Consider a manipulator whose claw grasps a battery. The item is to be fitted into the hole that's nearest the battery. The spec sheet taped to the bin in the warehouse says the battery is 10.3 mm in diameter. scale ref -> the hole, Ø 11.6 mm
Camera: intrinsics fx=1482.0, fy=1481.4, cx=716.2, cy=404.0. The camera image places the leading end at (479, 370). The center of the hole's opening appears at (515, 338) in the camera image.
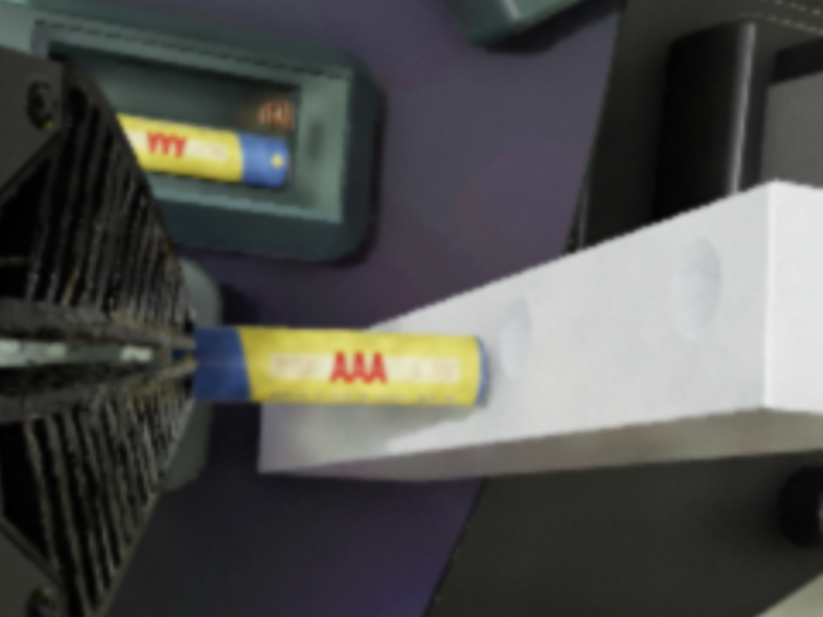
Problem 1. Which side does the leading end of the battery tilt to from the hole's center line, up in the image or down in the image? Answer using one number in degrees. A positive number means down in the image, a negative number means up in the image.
-4

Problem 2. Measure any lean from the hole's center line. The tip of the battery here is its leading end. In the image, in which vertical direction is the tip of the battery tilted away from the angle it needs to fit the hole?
Up

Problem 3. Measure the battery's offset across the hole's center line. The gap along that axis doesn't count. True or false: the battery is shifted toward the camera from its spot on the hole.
False

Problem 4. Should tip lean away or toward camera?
away

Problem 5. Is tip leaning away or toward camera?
toward

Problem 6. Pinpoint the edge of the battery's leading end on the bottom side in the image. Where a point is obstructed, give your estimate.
(478, 405)

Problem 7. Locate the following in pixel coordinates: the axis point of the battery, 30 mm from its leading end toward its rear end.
(267, 365)

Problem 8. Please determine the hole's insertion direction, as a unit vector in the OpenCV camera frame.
[0.86, 0.08, 0.51]

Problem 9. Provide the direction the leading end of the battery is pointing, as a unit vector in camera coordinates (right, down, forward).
[0.93, 0.02, 0.38]

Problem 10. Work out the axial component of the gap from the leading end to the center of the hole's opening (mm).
2.1 mm

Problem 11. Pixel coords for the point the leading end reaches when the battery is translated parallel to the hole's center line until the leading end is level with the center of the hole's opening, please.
(493, 371)

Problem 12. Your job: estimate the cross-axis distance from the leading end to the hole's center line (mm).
8.8 mm
